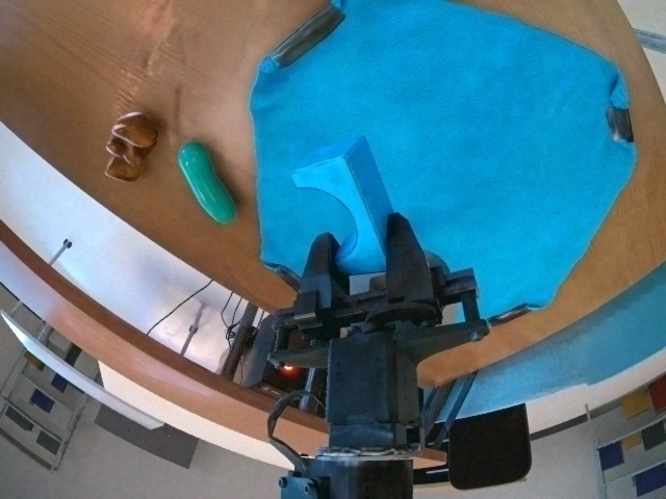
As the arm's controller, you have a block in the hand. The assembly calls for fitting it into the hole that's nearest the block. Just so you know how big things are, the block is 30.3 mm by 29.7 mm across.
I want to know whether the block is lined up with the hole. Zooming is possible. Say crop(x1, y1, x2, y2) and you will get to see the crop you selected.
crop(270, 140, 510, 380)
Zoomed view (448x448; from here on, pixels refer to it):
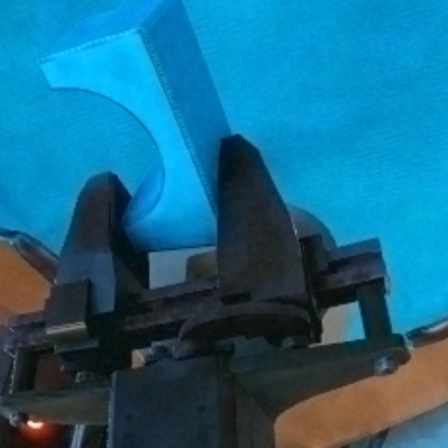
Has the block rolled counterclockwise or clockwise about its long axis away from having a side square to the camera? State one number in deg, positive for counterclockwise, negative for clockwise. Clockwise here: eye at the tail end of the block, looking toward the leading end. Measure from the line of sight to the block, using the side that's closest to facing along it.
-27
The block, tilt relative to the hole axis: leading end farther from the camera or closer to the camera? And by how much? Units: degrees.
6° closer
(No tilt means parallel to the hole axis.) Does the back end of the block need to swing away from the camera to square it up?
No
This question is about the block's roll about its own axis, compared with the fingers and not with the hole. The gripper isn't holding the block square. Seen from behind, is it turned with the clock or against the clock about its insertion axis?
It's turned with the clock.
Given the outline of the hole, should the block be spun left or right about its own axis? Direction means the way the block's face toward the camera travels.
right
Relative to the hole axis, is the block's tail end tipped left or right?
right
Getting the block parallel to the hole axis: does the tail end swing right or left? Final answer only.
left
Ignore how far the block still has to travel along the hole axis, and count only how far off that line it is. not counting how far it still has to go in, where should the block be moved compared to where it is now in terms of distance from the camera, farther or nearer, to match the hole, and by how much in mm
farther, 2 mm
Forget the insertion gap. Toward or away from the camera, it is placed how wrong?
Too much toward the camera
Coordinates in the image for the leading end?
(192, 217)
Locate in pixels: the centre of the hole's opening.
(226, 280)
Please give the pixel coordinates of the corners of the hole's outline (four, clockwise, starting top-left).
(187, 256), (269, 236), (273, 308), (180, 327)
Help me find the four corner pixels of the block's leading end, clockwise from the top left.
(161, 193), (249, 180), (230, 246), (131, 256)
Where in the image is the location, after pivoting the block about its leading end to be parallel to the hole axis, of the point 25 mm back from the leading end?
(156, 151)
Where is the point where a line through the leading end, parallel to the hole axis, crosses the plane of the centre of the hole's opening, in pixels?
(228, 284)
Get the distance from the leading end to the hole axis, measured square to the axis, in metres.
0.002
